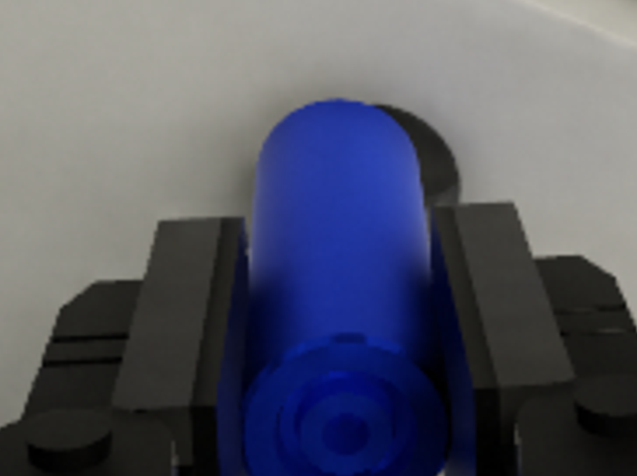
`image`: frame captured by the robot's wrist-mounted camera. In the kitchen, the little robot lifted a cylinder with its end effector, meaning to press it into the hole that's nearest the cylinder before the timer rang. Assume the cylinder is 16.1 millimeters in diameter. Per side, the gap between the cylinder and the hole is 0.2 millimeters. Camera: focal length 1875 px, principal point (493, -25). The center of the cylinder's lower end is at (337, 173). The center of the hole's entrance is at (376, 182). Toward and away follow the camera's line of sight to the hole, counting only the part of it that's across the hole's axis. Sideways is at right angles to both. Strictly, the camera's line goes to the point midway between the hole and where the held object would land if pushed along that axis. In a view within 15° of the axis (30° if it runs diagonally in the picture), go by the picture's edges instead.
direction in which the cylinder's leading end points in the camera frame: [-0.09, -0.29, 0.95]
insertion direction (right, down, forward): [0.15, -0.33, 0.93]
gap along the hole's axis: 3.0 mm
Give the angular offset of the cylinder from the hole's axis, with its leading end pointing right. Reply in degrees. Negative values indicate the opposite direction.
-12
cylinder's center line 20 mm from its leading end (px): (340, 261)
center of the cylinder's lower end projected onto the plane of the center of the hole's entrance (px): (344, 160)
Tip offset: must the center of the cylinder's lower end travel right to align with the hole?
yes
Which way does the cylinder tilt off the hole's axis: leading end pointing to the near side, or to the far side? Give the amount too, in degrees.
8° to the far side
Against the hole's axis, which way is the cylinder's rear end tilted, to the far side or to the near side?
near side
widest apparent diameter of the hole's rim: 167 px
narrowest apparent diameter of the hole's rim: 146 px
